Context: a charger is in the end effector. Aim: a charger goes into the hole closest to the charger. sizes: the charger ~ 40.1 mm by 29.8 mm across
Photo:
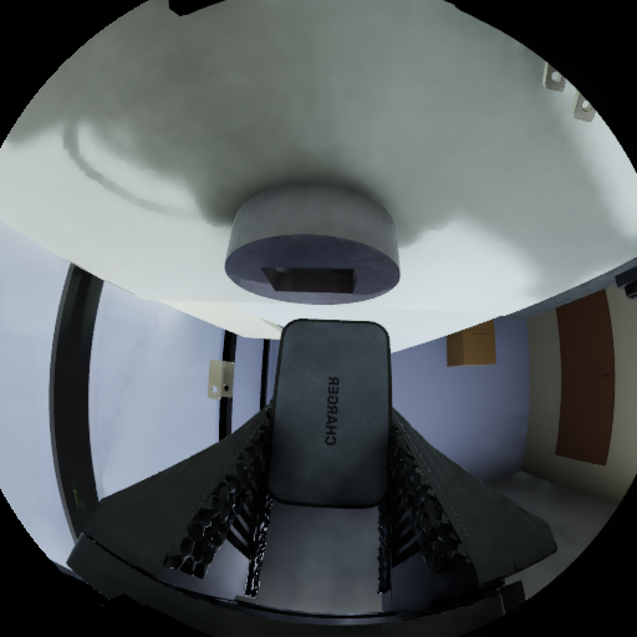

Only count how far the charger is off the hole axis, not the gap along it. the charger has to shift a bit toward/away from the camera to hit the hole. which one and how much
away, 9.4 mm
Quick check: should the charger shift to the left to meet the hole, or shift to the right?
It should shift to the left.
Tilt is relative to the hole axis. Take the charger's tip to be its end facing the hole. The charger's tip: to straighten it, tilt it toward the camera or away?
Toward, by 15°.
